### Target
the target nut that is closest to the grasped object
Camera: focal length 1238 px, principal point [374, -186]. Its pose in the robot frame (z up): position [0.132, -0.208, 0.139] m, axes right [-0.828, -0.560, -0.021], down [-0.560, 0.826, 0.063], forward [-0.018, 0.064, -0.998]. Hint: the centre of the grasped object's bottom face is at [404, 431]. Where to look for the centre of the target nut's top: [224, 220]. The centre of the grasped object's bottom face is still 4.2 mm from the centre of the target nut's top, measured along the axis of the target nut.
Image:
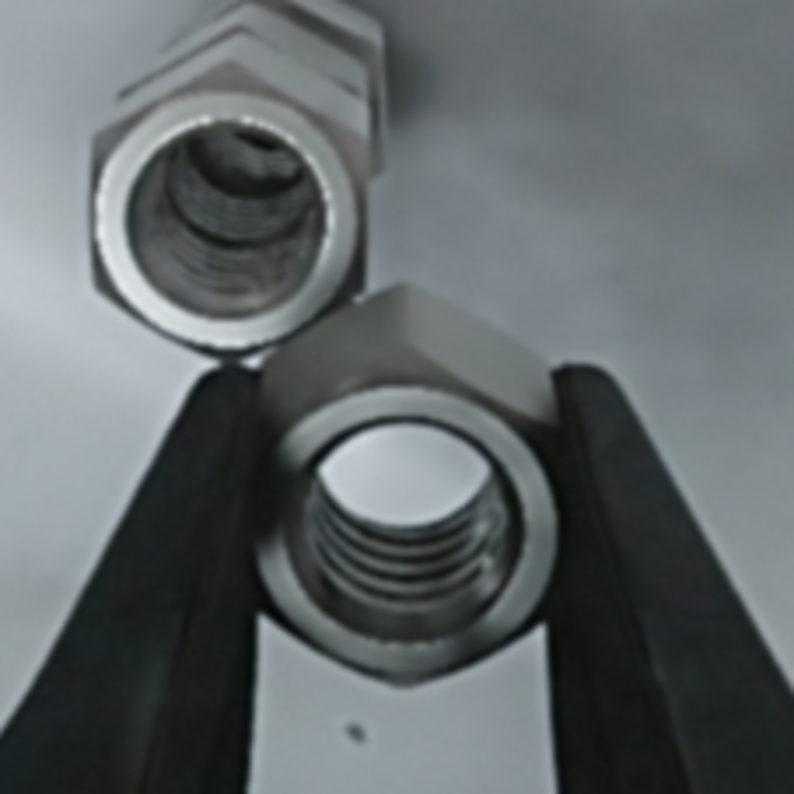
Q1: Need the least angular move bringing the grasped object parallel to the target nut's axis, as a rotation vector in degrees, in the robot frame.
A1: [2, 1, 0]

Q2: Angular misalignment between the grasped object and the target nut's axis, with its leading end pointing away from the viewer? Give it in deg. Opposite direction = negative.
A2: -2

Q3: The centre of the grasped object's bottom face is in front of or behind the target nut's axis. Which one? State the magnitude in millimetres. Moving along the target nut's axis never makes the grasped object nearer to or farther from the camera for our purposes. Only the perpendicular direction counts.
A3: Behind, 13 mm

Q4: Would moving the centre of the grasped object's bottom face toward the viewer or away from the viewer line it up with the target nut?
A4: Toward

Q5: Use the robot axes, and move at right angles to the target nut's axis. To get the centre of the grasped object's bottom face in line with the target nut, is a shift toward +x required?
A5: Yes

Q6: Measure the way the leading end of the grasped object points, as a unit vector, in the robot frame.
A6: [0.01, -0.03, -1.00]

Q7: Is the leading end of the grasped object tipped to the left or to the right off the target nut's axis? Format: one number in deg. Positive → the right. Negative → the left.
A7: 0

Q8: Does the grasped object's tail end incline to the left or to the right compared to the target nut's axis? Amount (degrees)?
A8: 0°
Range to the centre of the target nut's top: 11.0 cm
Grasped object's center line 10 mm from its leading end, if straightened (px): [405, 508]
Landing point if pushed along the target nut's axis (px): [404, 403]
